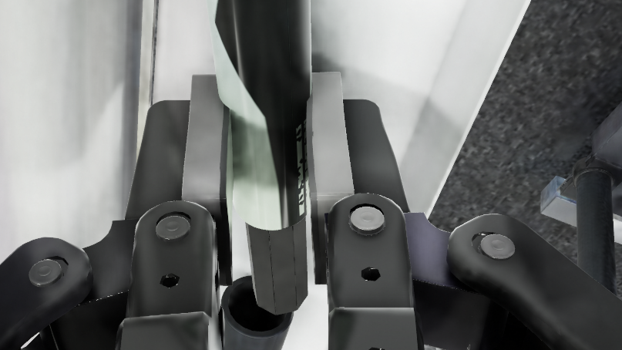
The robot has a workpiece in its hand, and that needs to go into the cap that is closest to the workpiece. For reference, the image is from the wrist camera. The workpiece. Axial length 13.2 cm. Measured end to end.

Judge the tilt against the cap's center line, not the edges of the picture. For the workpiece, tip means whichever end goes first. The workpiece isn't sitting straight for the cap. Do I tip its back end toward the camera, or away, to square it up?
Away

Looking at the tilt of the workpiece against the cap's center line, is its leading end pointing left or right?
Right

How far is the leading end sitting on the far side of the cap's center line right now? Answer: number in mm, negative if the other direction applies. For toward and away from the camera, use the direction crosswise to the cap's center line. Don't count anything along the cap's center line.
+1.5

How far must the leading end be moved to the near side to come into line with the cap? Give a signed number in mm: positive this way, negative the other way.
+1.5

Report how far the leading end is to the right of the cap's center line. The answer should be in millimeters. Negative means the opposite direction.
+4.5

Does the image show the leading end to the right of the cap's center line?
Yes
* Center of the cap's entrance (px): [257, 305]
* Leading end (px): [280, 291]
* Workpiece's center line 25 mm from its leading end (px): [276, 231]
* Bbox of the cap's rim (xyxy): [228, 280, 287, 331]
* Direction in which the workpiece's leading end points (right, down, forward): [0.07, 0.64, 0.77]
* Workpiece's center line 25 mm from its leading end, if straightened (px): [298, 231]
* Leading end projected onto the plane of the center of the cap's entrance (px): [276, 305]
